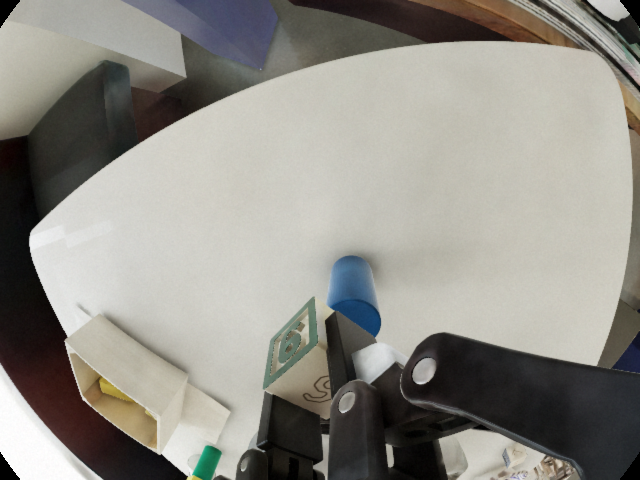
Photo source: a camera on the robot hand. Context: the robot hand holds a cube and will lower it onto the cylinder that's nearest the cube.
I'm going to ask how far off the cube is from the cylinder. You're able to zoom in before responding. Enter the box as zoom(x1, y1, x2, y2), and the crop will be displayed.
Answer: zoom(210, 260, 390, 440)
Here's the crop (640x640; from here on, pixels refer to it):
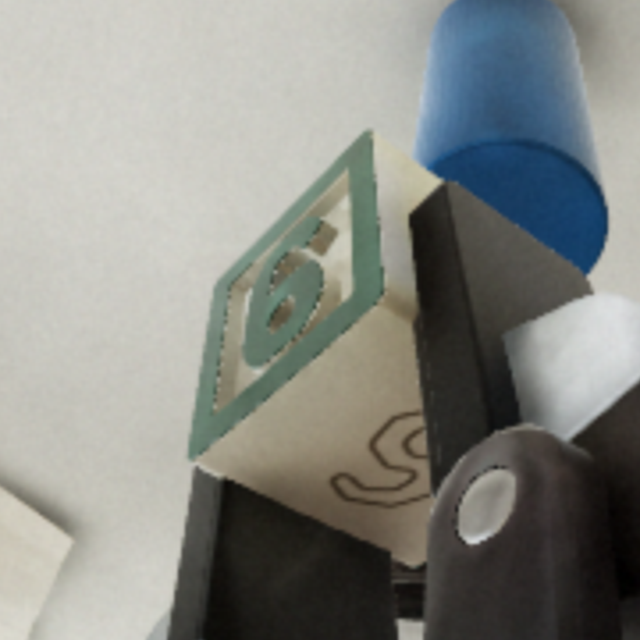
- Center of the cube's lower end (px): [383, 272]
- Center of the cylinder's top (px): [505, 232]
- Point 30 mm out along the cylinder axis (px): [507, 385]
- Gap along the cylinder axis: 14.7 mm
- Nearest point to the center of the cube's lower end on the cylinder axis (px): [506, 300]
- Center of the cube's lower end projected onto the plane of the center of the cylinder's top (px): [394, 207]
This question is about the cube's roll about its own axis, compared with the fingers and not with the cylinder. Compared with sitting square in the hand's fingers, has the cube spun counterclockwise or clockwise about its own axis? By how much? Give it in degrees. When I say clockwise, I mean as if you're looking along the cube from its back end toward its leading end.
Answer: 0.8 degrees clockwise
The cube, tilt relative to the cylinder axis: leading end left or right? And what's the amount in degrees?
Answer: 8.9 degrees left
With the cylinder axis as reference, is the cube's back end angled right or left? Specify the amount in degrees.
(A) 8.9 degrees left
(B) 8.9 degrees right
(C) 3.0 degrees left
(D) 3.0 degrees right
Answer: B
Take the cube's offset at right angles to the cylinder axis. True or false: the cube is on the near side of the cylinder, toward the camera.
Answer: True
